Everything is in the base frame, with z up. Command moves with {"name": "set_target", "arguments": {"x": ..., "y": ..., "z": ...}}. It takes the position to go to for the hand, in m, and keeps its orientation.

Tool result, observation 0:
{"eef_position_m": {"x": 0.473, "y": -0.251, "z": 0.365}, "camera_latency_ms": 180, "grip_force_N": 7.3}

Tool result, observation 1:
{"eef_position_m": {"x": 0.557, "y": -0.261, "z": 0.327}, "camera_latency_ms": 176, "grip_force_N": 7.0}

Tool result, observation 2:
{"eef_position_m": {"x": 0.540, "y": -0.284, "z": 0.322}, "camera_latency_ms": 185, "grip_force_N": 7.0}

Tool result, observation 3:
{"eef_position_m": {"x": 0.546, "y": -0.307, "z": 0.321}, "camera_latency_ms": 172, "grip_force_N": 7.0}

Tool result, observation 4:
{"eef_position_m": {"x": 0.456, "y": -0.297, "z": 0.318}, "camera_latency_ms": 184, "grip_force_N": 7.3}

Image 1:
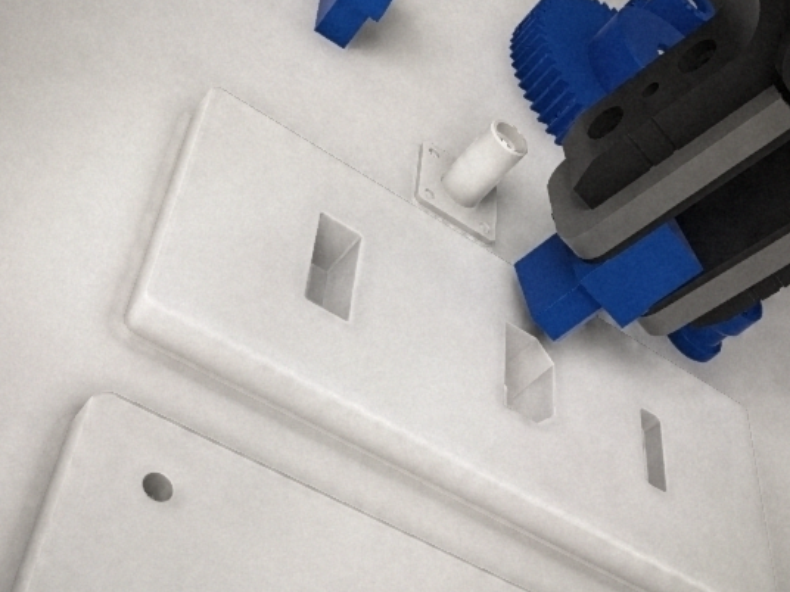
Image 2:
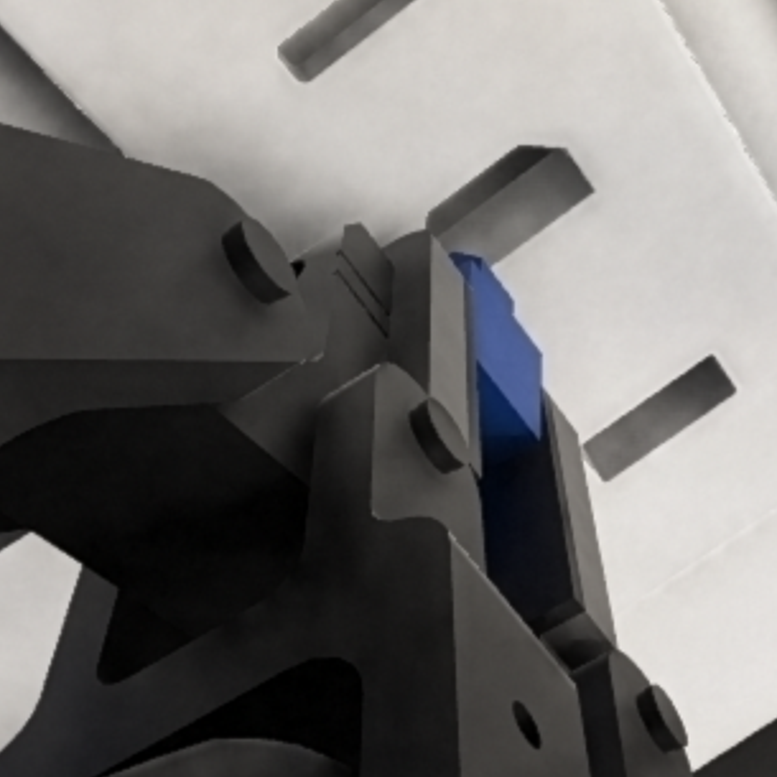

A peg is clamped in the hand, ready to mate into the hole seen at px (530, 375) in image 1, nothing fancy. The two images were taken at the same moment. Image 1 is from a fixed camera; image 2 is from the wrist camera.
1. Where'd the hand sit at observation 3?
{"x": 0.546, "y": -0.307, "z": 0.321}
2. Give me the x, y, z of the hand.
{"x": 0.456, "y": -0.297, "z": 0.318}
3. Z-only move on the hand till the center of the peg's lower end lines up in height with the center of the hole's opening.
{"name": "set_target", "arguments": {"x": 0.456, "y": -0.297, "z": 0.314}}
